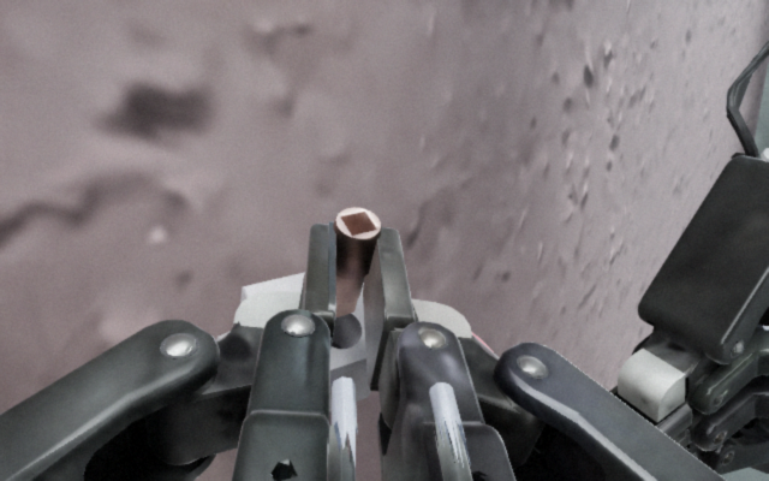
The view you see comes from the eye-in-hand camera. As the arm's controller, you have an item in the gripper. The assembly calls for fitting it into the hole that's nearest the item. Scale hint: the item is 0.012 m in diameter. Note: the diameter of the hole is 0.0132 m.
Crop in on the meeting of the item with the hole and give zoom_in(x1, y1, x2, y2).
zoom_in(250, 150, 470, 370)
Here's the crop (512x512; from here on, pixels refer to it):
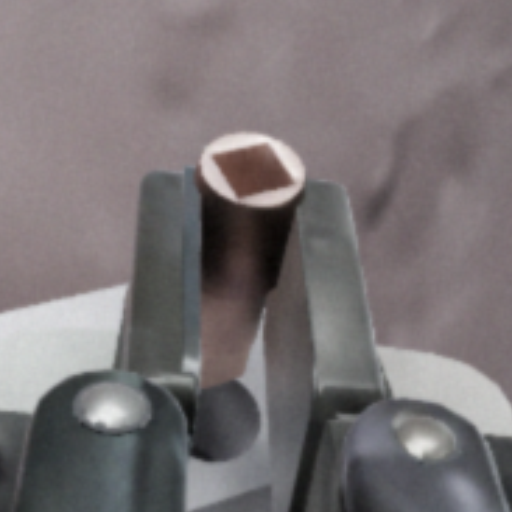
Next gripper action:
Tilt the item's rear end 6° right and 3° closer to the camera, pivoting on its leading end. Move the item 2 mm right and 2 mm closer to the camera. Then push it straight in.
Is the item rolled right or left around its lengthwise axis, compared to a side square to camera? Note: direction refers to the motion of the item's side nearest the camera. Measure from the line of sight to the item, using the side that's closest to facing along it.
right
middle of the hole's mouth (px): (211, 415)
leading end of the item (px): (212, 365)
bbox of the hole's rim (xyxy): [160, 370, 261, 462]
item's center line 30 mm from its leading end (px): (247, 195)
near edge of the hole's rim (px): (193, 458)
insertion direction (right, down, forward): [-0.27, 0.62, 0.74]
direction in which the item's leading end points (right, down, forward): [-0.19, 0.70, 0.69]
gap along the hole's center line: 7 mm
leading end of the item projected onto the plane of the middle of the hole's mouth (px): (200, 394)
